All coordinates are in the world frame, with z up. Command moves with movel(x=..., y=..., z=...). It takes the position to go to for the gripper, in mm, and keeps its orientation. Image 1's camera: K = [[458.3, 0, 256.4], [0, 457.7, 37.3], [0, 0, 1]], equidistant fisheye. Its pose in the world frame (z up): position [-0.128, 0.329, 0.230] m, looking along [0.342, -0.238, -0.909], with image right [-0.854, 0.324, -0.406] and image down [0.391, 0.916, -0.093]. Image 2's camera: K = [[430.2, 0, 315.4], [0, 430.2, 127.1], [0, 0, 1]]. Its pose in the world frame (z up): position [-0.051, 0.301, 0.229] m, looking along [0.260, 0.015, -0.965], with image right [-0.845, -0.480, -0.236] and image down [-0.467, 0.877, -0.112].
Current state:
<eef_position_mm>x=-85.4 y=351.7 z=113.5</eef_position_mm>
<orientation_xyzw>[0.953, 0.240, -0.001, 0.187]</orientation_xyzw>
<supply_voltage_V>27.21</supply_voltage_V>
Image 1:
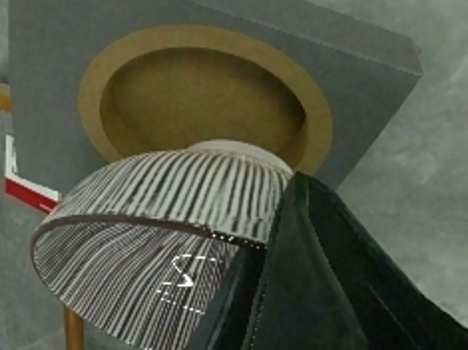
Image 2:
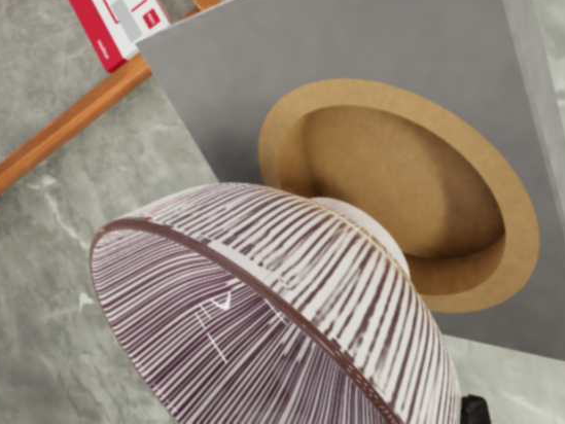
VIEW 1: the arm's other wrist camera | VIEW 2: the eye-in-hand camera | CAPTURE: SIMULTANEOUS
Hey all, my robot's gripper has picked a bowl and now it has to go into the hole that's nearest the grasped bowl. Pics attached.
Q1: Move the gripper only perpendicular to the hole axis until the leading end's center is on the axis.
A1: movel(x=-88.3, y=332.2, z=132.5)

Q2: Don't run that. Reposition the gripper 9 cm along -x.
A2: movel(x=-175.4, y=351.7, z=113.5)
